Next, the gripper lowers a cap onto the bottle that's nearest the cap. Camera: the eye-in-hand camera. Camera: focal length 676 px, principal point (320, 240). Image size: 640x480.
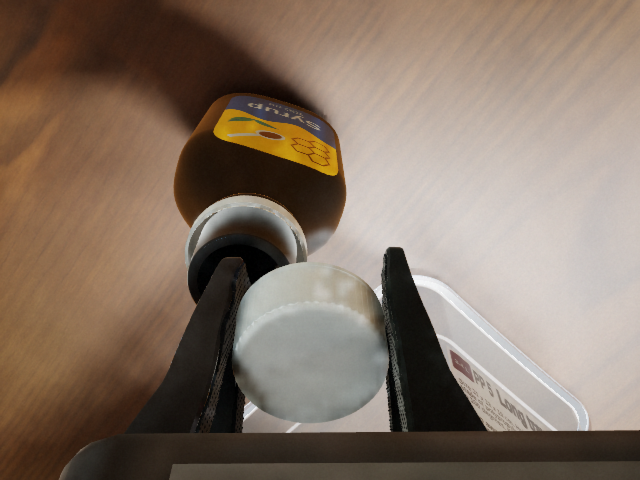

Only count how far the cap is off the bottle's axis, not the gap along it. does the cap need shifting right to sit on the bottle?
no

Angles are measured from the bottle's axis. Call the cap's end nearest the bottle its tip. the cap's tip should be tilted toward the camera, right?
no

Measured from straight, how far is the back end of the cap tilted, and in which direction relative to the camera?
4°, away from the camera

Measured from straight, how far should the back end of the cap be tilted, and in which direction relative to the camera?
4°, toward the camera
